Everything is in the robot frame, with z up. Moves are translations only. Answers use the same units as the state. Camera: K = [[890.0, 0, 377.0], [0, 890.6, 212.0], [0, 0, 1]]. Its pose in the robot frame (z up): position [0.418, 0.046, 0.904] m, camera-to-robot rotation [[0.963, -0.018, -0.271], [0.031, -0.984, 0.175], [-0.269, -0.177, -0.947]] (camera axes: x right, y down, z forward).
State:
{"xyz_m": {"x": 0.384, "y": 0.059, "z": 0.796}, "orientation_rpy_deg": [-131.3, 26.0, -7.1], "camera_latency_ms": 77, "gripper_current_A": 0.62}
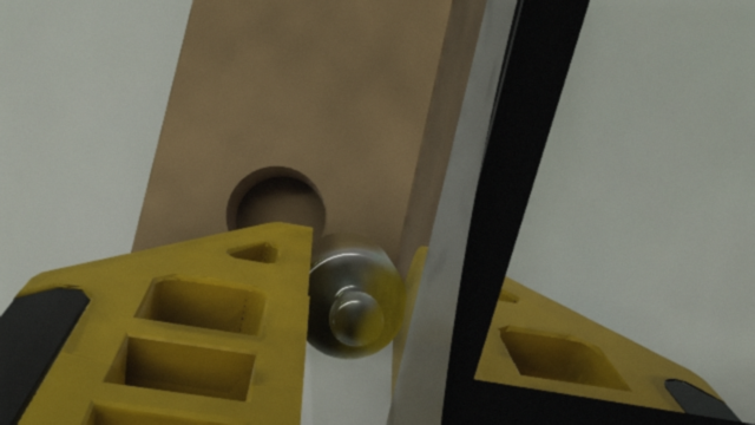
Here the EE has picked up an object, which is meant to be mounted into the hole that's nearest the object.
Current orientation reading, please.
[-131.3, 26.0, -7.1]
